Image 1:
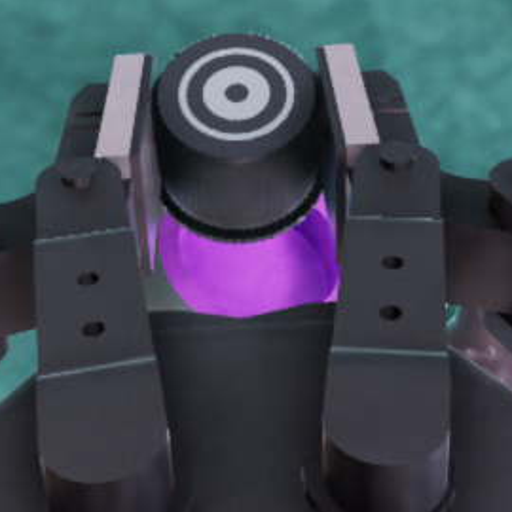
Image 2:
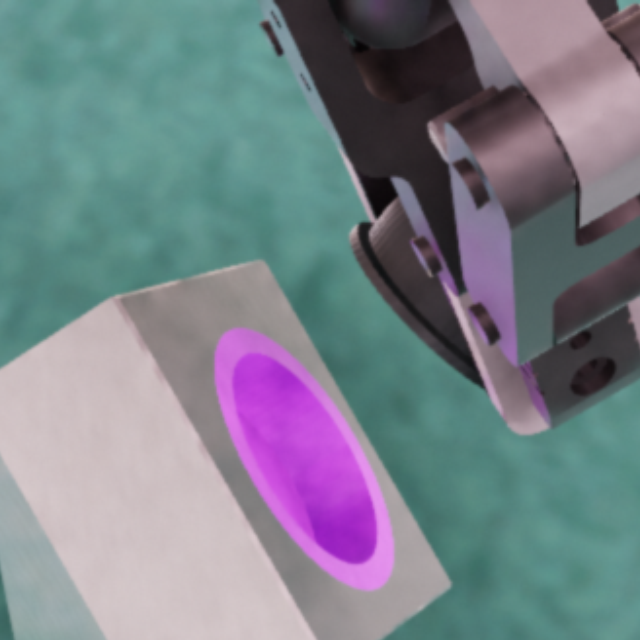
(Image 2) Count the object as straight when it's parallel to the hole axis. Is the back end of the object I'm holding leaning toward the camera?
No.
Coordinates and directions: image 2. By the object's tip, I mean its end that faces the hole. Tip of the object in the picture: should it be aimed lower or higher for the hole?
higher
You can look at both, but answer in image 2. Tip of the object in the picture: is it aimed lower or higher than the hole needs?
lower
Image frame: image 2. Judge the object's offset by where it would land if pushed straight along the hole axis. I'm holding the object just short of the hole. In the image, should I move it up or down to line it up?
down
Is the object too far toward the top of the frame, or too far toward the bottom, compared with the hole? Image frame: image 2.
Too far toward the top
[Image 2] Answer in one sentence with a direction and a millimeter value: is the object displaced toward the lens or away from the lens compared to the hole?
It is displaced 5 mm away from the lens.
